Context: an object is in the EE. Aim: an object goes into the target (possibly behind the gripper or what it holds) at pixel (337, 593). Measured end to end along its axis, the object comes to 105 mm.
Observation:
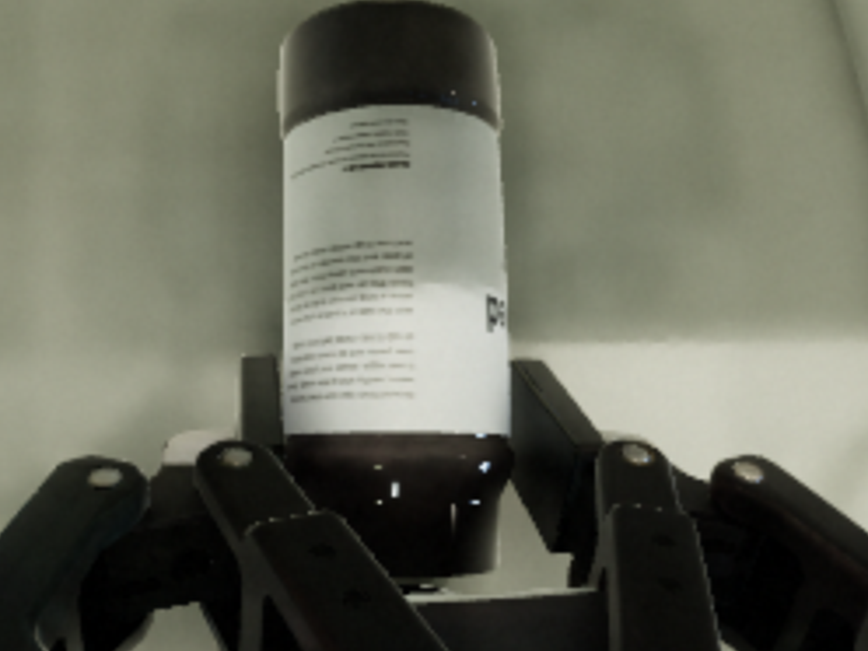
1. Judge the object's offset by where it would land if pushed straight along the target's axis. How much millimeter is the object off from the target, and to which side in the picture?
11 mm to the right

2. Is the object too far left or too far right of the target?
right

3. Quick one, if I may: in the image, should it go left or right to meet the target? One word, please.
left
